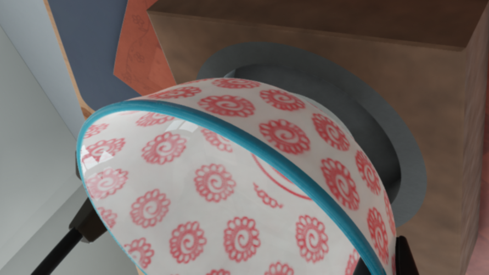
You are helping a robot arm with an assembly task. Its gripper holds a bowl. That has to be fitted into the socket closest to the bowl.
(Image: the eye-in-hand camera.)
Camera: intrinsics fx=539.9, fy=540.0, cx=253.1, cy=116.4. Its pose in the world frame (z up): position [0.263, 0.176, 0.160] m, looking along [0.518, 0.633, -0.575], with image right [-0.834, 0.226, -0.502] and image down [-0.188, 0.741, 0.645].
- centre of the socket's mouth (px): (299, 147)
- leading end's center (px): (301, 143)
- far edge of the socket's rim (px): (270, 191)
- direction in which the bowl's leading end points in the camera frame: [0.52, -0.59, 0.62]
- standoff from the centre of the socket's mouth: 4.2 mm
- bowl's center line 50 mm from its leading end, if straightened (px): (234, 243)
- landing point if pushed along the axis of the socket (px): (306, 136)

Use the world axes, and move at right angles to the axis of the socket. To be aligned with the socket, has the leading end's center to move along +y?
yes

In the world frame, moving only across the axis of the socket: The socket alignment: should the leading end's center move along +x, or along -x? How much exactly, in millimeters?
+x, 4.5 mm

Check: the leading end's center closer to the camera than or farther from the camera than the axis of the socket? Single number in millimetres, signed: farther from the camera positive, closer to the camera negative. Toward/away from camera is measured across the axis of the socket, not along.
-9.1

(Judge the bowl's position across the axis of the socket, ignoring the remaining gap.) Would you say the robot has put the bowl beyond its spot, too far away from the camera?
No

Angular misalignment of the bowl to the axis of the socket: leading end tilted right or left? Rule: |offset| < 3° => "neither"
neither

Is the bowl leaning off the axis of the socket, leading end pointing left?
no

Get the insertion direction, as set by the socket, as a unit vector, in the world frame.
[0.00, 0.00, -1.00]

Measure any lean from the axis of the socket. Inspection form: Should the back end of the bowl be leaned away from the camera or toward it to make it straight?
The back end should be leaned 3° away from the camera.

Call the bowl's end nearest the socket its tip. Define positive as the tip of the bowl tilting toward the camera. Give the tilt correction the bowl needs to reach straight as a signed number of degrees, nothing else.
3

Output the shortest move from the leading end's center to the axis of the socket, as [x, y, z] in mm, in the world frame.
[4.5, 8.0, 0.0]
